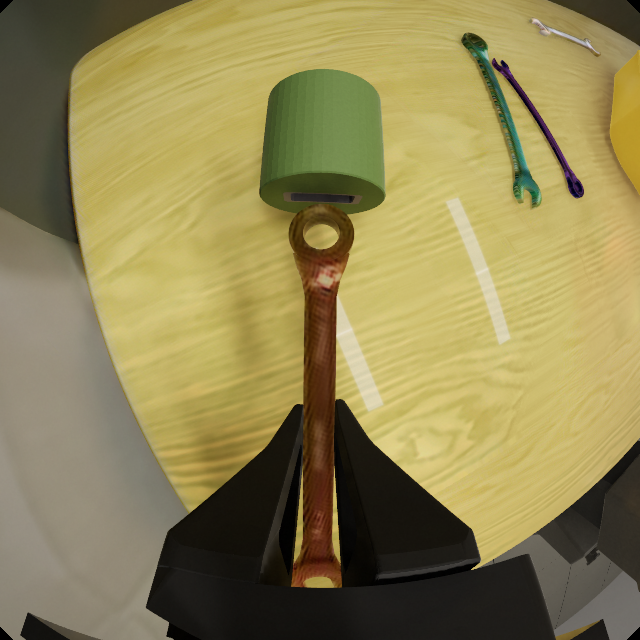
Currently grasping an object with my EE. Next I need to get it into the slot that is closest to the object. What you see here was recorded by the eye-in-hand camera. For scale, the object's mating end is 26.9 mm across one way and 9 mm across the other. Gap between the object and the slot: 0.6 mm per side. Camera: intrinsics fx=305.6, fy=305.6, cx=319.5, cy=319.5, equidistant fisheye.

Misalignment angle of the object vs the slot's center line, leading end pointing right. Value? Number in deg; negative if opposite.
-0.4
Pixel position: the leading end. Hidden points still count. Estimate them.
(321, 207)
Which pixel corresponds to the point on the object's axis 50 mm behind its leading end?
(320, 323)
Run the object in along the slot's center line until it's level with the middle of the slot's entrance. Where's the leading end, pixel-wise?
(322, 195)
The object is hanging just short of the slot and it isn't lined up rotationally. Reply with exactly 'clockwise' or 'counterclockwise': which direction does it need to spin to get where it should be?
clockwise
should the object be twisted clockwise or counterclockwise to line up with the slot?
clockwise
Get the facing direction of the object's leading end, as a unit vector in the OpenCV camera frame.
[0.01, -1.00, 0.10]
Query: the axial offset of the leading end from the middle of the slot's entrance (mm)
6 mm
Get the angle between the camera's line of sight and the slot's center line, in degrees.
69.7 degrees
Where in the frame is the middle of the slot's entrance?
(322, 198)
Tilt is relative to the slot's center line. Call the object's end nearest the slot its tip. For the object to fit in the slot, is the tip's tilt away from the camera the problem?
Yes
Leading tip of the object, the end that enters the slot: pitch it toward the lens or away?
Toward the lens
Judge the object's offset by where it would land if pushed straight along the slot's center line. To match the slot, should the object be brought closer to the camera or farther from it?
Farther
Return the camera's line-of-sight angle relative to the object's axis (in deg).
63.2 degrees
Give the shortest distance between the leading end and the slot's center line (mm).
4 mm
